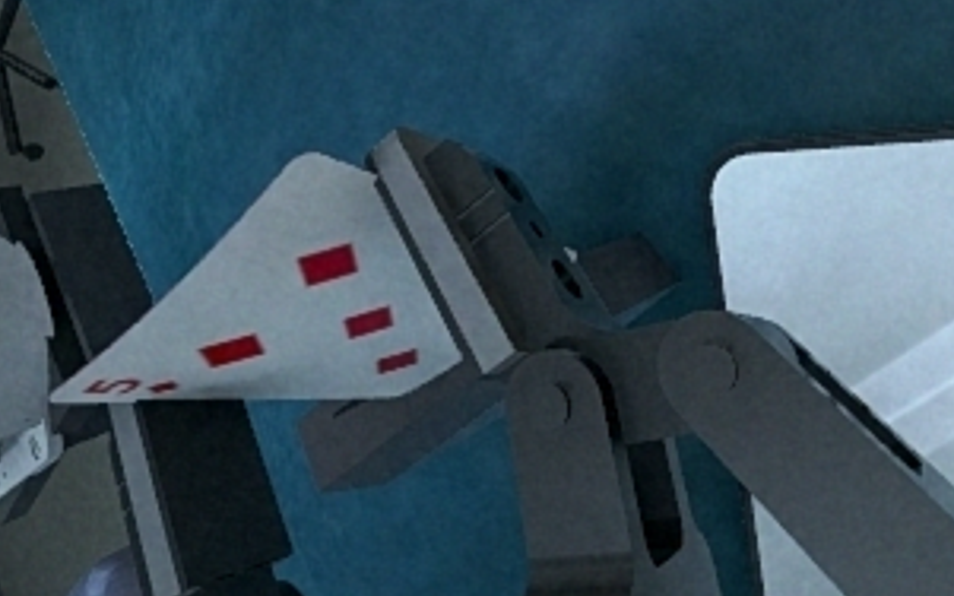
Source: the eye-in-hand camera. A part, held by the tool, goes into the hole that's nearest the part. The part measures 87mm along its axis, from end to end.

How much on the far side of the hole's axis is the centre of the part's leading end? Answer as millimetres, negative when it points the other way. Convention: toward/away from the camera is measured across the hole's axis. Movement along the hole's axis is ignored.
-23.0
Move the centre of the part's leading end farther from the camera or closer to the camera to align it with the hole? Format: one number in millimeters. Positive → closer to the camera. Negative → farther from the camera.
-23.0
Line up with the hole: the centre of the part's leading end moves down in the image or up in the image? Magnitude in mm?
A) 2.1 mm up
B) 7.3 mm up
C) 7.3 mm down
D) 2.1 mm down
C
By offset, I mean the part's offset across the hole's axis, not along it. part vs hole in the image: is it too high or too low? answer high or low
high
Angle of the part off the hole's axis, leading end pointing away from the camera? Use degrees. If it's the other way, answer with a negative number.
0
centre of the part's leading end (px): [488, 333]
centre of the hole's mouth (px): [416, 358]
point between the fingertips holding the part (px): [290, 278]
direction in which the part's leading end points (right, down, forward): [0.52, 0.31, 0.80]
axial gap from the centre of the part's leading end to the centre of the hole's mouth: 6.9 mm
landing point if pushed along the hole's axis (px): [503, 335]
